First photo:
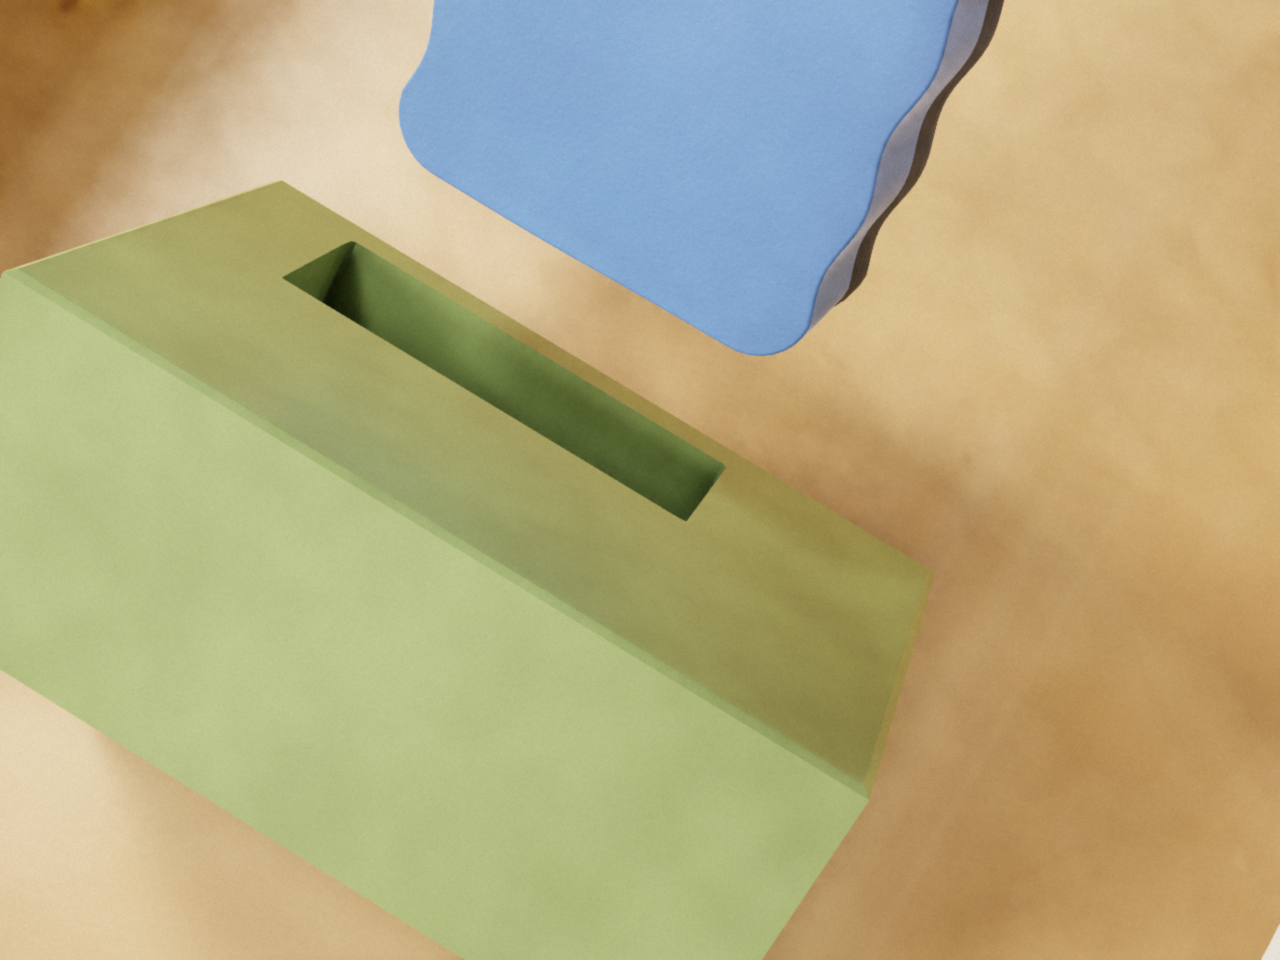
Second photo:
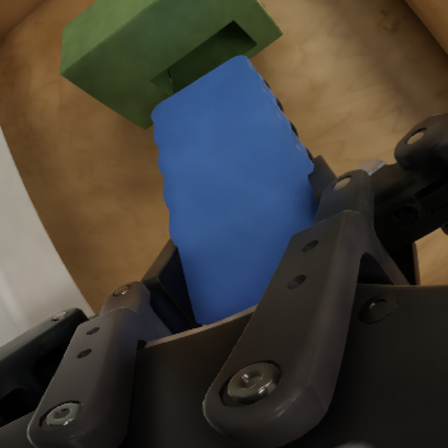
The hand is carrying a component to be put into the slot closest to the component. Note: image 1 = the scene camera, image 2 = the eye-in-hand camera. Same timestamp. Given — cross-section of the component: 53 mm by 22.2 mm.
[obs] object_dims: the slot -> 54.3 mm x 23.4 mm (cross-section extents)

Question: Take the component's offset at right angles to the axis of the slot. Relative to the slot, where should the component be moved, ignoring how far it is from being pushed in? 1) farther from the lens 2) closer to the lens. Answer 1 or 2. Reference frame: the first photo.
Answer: 1
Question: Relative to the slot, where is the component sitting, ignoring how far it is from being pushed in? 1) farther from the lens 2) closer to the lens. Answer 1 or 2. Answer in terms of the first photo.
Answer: 2
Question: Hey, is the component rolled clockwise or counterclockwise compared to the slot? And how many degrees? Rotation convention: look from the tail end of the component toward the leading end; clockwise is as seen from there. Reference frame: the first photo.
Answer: clockwise, 5.7°
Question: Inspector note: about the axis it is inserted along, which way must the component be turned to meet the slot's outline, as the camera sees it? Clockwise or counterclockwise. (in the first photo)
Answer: counterclockwise
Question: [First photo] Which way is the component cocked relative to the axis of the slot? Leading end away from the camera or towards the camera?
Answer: away
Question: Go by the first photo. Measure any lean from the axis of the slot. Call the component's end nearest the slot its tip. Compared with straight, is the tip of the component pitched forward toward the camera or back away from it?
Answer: The tip is pitched back away from the camera.
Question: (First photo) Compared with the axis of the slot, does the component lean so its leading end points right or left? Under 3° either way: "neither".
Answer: right
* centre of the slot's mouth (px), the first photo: (510, 373)
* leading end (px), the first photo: (612, 236)
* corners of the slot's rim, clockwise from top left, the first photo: (275, 274), (352, 240), (727, 465), (686, 522)
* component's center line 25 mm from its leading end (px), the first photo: (700, 39)
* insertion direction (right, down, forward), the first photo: [-0.46, 0.81, 0.36]
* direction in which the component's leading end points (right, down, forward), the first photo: [-0.38, 0.78, 0.50]
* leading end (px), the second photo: (208, 94)
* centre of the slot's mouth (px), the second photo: (204, 63)
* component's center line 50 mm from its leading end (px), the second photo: (236, 172)
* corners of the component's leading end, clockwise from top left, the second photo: (154, 104), (239, 52), (260, 82), (180, 130)
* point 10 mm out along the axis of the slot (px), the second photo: (209, 76)
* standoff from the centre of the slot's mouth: 21.1 mm
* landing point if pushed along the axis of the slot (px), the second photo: (197, 65)
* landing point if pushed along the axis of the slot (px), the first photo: (529, 390)
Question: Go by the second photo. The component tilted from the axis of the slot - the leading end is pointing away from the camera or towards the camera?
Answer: away
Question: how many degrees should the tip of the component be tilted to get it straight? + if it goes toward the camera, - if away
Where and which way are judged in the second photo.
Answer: +9.6°
